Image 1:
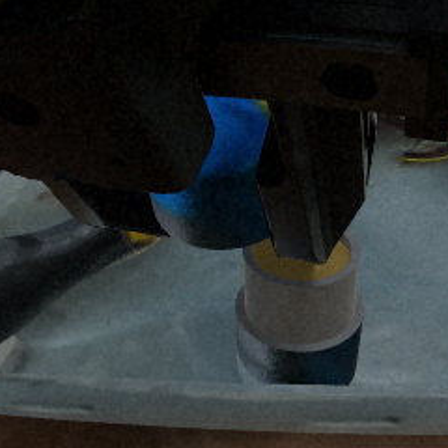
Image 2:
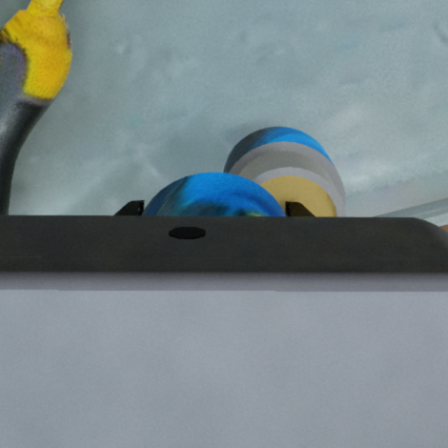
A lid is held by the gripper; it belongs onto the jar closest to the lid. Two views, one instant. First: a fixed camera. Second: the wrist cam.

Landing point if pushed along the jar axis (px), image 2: x=214, y=223
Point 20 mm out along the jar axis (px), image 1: x=301, y=170
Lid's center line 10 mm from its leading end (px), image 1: x=221, y=162
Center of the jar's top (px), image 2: x=288, y=223
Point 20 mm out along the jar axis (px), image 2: x=296, y=254
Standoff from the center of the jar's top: 10.9 mm
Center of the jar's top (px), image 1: x=301, y=248
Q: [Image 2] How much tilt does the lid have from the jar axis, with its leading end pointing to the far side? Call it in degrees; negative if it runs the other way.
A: -12.1
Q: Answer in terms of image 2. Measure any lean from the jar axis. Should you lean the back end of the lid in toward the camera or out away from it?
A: toward
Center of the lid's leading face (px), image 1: x=227, y=196
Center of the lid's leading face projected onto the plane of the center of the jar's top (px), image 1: x=230, y=236
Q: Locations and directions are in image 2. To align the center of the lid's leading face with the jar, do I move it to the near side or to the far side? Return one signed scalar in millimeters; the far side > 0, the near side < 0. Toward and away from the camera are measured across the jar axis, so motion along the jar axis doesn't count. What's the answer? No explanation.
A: +2.0
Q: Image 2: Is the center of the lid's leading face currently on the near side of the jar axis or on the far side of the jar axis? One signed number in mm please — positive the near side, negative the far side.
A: +2.0
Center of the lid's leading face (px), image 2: x=213, y=238
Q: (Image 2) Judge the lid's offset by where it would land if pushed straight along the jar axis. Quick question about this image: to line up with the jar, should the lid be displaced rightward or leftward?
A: It should be displaced rightward.
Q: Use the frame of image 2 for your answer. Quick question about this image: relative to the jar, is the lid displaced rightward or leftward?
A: It's displaced leftward.
